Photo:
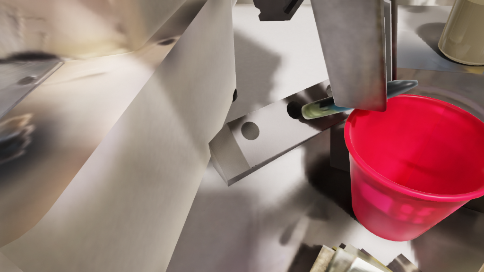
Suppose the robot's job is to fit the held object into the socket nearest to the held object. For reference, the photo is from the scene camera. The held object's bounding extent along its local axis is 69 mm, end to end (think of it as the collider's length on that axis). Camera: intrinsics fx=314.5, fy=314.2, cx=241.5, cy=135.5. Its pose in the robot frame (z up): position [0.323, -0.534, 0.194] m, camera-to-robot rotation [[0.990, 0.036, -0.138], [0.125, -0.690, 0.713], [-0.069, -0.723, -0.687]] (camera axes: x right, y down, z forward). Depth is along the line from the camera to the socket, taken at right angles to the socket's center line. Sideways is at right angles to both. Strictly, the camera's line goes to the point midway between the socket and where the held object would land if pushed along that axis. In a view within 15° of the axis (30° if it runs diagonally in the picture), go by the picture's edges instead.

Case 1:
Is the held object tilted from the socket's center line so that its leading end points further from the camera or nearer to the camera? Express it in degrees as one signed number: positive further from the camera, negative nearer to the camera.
-10
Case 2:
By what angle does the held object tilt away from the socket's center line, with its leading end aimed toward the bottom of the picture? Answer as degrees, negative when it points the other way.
-15
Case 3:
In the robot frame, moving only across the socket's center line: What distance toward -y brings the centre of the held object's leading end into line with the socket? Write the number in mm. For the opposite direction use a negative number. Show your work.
Move toward the bottom of the picture ≈ -5.4 mm, along [0.61, -0.52, -0.60]
Move further from the camera ≈ -0.2 mm, along [0.67, 0.74, 0.03]
y: -5.4 × -0.52 + -0.2 × 0.74 = 2.7 mm
Final answer: -2.7
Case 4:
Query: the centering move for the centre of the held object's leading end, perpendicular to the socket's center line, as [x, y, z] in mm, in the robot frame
[-3.4, 2.7, 3.3]
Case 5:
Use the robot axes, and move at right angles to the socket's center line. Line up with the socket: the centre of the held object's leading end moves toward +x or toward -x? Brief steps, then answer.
Move toward the bottom of the picture ≈ -5.4 mm, along [0.61, -0.52, -0.60]
Move further from the camera ≈ -0.2 mm, along [0.67, 0.74, 0.03]
x: -5.4 × 0.61 + -0.2 × 0.67 = -3.4 mm
Final answer: -x
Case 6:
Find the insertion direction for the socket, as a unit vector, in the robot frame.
[-0.43, 0.42, -0.80]
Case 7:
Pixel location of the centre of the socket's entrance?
(295, 110)
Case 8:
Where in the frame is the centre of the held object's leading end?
(306, 112)
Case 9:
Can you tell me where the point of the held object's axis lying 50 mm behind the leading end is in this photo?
(377, 93)
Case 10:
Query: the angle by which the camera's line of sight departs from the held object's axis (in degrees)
49 degrees
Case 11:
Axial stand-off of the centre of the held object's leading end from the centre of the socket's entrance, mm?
8.6 mm
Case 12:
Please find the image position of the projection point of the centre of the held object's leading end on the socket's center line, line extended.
(301, 105)
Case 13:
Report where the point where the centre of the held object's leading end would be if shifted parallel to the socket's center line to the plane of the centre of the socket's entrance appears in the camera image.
(299, 116)
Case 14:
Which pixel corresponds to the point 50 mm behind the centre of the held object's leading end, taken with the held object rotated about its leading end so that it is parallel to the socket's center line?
(356, 78)
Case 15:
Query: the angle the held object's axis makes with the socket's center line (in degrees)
18 degrees
